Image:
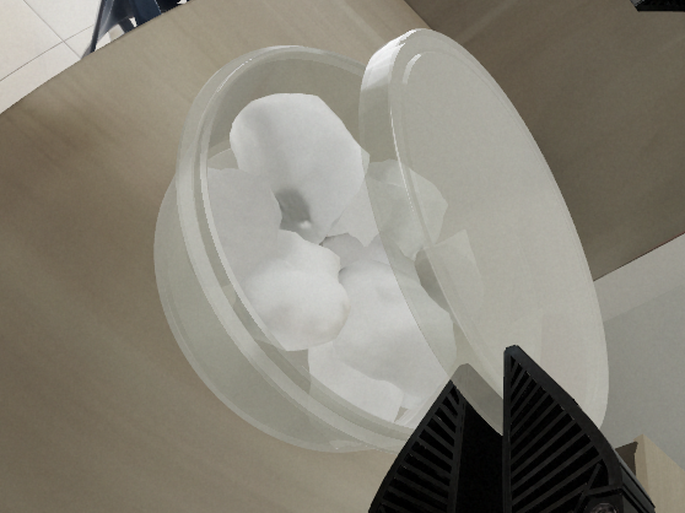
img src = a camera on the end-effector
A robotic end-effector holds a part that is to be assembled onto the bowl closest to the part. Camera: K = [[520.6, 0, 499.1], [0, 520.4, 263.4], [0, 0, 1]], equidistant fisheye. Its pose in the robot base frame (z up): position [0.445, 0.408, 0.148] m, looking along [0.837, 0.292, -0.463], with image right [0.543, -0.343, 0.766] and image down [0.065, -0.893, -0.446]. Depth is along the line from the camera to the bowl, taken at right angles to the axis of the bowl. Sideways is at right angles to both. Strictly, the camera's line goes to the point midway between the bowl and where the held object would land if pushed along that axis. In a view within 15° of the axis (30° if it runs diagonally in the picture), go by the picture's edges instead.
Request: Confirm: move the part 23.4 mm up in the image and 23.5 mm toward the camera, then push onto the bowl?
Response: No. Tilt the part's back end 8.7° up in the image and 6.1° toward the camera, pivoting on its leading end. Then make that move, and guide it straight on.
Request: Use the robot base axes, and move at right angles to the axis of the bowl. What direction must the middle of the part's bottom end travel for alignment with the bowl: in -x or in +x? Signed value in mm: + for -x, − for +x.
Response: 31.4
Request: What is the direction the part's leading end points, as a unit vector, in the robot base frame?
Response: [-0.16, 0.09, -0.98]
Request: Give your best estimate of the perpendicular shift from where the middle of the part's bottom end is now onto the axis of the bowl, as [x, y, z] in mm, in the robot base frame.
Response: [-31.4, 10.7, 0.0]
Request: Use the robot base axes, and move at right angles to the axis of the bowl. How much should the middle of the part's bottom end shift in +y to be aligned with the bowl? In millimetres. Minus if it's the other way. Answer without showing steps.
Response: 10.7
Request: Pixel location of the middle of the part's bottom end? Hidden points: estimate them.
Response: [502, 234]
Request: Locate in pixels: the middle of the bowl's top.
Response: [405, 218]
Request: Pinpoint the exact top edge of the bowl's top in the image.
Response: [294, 43]
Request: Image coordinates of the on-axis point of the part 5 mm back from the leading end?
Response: [515, 229]
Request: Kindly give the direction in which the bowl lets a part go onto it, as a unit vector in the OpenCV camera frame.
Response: [-0.77, 0.45, 0.46]
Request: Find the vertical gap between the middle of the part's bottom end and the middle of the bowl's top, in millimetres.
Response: 15.2 mm
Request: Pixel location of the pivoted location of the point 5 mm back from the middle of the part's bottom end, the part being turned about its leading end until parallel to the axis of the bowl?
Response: [513, 228]
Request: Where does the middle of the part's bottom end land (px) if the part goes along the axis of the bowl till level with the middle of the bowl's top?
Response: [471, 254]
